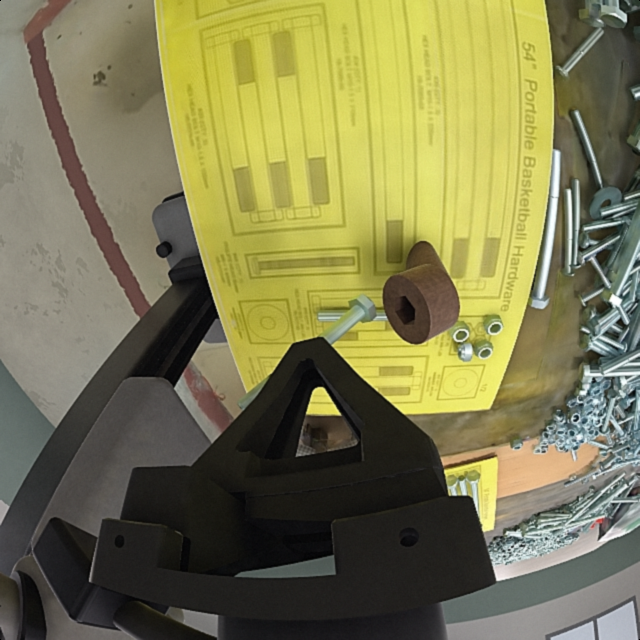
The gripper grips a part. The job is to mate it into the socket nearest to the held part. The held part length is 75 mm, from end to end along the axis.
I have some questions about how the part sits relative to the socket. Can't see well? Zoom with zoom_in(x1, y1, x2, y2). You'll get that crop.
zoom_in(300, 210, 470, 380)
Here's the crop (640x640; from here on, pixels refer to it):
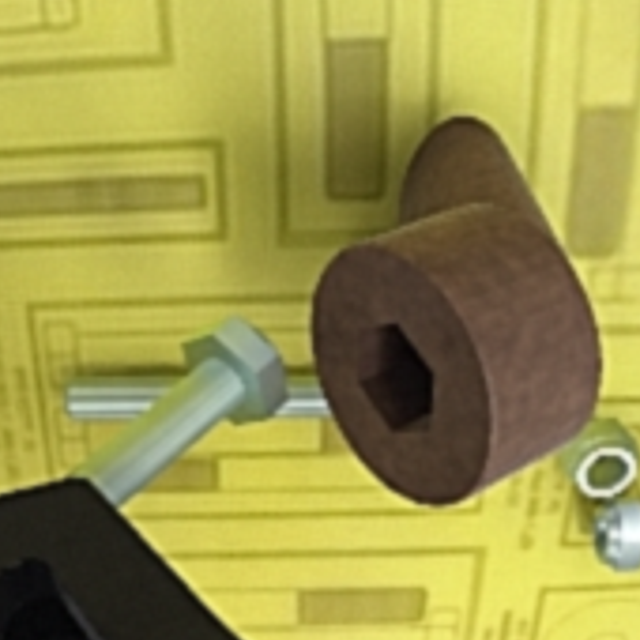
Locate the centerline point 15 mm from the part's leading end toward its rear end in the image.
(171, 425)
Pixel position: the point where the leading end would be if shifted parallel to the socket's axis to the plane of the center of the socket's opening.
(330, 327)
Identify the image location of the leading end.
(250, 358)
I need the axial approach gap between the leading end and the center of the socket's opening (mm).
13.1 mm
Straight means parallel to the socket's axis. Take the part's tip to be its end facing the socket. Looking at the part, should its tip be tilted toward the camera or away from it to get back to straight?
toward
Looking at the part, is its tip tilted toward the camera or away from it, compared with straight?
away
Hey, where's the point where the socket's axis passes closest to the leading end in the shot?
(313, 414)
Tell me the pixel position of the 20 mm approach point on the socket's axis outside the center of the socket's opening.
(268, 433)
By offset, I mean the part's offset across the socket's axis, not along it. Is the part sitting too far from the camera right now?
Yes
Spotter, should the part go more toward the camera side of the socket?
Yes
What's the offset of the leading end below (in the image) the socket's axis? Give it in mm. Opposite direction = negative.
-9.4
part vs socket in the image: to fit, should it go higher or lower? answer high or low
low
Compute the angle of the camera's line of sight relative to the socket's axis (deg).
55°
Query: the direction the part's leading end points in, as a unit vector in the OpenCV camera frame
[0.71, -0.57, 0.40]
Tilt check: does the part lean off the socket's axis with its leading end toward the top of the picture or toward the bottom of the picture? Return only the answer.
Up
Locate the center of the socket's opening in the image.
(394, 379)
